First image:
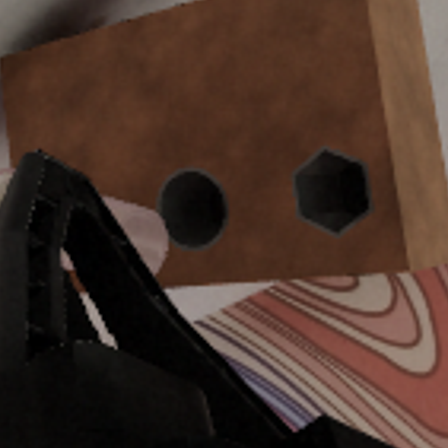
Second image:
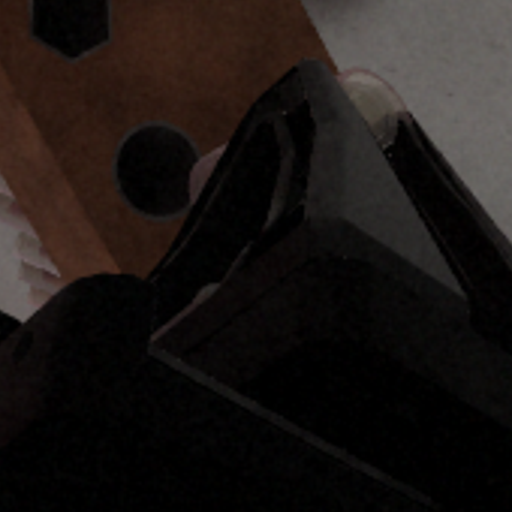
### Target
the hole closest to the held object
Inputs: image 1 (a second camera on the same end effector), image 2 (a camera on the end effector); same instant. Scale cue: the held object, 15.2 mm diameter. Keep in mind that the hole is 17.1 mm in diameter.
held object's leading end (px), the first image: (138, 245)
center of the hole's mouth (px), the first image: (191, 209)
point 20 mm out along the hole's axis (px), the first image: (140, 213)
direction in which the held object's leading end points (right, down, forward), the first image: [0.74, 0.25, 0.63]
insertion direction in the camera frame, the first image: [0.66, 0.02, 0.75]
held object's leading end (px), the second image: (226, 197)
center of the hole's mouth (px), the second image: (159, 170)
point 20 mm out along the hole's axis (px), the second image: (207, 154)
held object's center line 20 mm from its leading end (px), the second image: (302, 154)
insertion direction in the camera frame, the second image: [-0.54, 0.10, 0.84]
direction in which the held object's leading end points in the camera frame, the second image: [-0.65, 0.31, 0.70]
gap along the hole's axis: 31.0 mm
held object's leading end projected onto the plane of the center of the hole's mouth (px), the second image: (149, 217)
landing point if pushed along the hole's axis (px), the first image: (219, 235)
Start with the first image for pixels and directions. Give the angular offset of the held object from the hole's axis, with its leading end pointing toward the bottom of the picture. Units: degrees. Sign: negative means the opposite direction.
15
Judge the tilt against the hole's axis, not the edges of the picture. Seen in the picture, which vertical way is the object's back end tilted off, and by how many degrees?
Up, 15°
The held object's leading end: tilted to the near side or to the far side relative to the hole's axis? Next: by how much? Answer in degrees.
6 degrees to the near side
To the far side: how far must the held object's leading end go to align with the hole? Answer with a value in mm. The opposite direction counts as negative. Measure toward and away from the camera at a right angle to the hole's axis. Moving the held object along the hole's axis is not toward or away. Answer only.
6.4
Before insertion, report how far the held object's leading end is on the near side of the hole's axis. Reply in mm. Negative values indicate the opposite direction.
6.4
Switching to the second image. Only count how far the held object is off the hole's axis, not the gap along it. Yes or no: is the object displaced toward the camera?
Yes
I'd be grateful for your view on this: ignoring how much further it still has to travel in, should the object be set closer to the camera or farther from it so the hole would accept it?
farther
